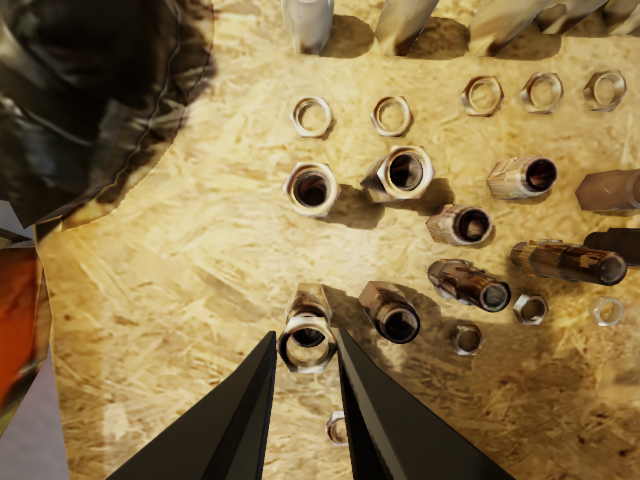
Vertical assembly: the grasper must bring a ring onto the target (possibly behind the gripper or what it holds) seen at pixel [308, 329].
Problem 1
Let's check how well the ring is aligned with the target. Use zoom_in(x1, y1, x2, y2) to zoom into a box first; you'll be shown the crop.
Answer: zoom_in(260, 260, 380, 380)
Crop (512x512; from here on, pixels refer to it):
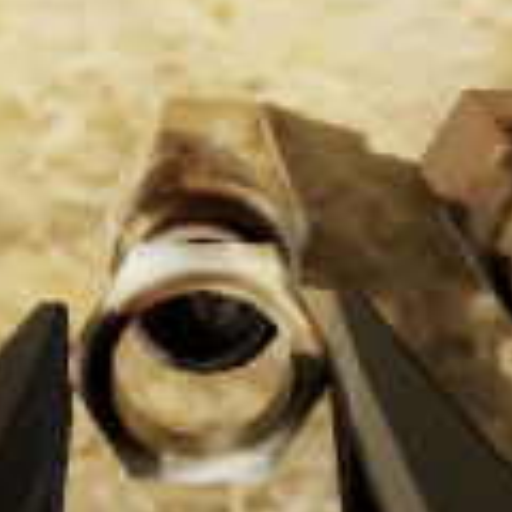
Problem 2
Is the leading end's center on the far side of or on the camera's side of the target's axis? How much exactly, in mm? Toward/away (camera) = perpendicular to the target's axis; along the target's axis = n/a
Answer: 2 mm to the camera's side
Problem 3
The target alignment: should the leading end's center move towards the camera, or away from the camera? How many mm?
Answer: 2 mm away
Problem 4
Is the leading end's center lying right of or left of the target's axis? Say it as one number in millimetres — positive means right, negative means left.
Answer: 0
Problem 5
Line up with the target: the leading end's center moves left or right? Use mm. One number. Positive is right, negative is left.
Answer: 0
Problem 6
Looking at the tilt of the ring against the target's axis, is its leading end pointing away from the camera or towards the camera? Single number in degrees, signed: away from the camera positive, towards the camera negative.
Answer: -2.9
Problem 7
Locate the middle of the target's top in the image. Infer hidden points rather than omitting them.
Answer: (205, 295)
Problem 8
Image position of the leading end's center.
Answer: (202, 353)
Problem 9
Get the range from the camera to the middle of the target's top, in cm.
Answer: 13.2 cm
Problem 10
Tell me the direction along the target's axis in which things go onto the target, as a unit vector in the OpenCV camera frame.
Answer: [-0.04, -0.09, 1.00]
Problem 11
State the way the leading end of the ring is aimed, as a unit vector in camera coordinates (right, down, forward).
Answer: [-0.05, -0.14, 0.99]
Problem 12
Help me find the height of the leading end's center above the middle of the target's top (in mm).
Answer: 16
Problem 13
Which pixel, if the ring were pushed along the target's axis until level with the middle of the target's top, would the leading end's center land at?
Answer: (204, 282)
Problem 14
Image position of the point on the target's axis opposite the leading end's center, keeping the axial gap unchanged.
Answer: (203, 367)
